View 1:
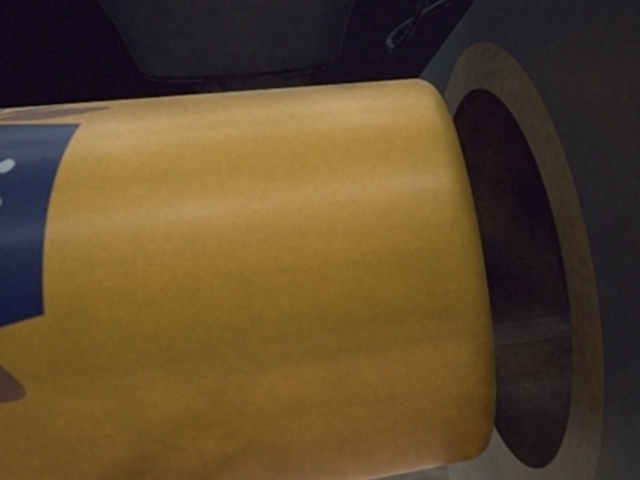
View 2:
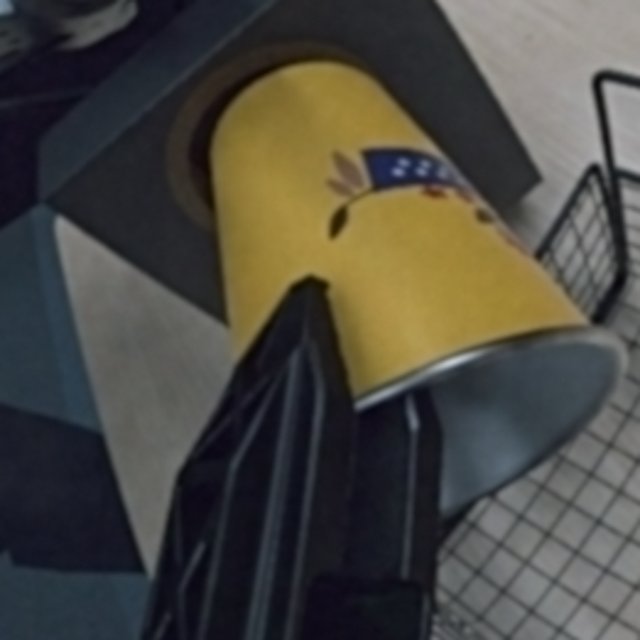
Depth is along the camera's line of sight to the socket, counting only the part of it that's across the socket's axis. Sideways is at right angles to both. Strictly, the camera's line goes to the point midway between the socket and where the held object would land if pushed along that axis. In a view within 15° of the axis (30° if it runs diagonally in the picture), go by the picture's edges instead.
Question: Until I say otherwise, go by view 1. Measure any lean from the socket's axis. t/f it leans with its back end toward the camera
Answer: false
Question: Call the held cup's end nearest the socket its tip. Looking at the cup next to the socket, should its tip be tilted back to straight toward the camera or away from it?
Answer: Its tip should be tilted back away from the camera.
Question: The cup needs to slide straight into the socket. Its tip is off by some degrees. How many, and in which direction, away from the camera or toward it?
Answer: 5 degrees, toward the camera.
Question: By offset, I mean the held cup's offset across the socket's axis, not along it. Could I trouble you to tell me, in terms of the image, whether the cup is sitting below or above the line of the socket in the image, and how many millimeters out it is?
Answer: Above, 2.6 mm
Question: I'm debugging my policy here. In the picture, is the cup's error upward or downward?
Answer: Upward
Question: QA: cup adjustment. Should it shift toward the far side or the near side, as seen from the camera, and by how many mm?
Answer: Far side, 8.5 mm
